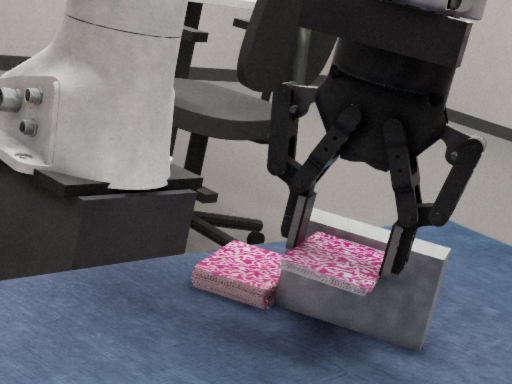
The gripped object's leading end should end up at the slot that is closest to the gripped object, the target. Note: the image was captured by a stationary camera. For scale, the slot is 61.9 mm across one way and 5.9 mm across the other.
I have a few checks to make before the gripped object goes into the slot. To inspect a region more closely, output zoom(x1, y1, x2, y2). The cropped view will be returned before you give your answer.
zoom(270, 200, 420, 350)
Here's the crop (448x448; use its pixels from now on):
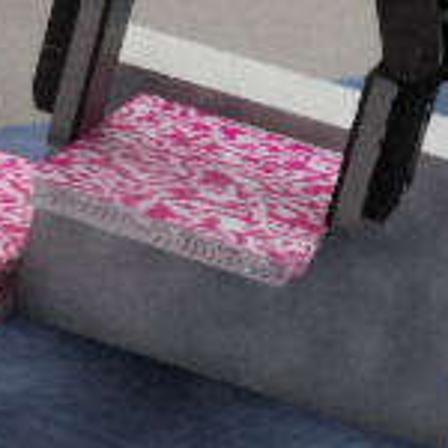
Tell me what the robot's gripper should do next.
It's lined up and straight, so guide it straight in.
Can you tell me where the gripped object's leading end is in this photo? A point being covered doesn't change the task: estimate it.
(252, 137)
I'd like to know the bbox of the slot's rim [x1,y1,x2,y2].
[125, 92, 381, 184]
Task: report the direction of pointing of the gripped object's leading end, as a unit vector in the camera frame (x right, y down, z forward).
[0.31, -0.17, 0.93]
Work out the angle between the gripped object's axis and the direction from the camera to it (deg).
18°
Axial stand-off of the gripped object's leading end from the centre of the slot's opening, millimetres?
1 mm
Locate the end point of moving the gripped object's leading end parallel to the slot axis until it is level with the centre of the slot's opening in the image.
(253, 137)
